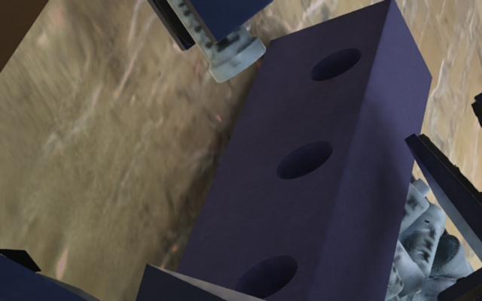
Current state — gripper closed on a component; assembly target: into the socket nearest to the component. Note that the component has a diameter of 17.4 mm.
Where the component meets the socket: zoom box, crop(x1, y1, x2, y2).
crop(160, 0, 380, 220)
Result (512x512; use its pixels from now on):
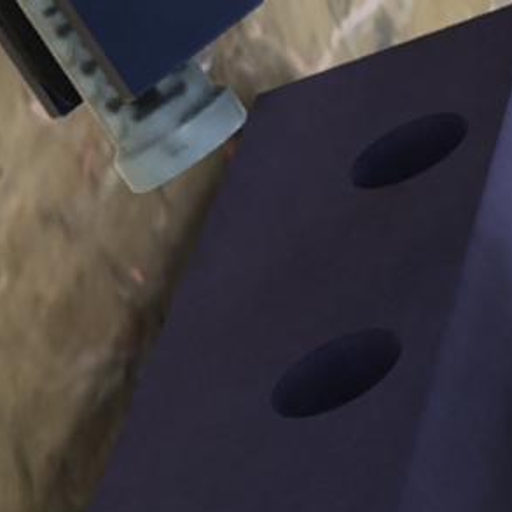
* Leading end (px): (191, 154)
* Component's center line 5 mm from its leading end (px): (169, 122)

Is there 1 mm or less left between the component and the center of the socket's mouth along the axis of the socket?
No
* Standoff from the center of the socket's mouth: 33 mm
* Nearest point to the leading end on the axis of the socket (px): (221, 161)
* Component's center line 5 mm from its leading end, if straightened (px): (173, 121)
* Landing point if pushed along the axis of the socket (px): (305, 362)

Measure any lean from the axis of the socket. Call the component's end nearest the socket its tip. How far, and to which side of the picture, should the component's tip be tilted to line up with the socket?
6.0° to the left

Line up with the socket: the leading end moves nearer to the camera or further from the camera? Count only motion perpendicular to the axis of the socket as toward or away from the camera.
Nearer

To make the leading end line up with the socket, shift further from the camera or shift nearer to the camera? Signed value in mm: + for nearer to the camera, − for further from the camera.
7

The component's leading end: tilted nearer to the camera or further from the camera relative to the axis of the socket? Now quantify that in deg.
Nearer, 13.4°

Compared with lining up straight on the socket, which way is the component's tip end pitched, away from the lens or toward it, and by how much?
Toward the lens, 13.4°

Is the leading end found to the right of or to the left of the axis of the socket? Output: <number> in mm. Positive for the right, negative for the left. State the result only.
-3

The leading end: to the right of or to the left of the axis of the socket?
Left
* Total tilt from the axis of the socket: 14.6°
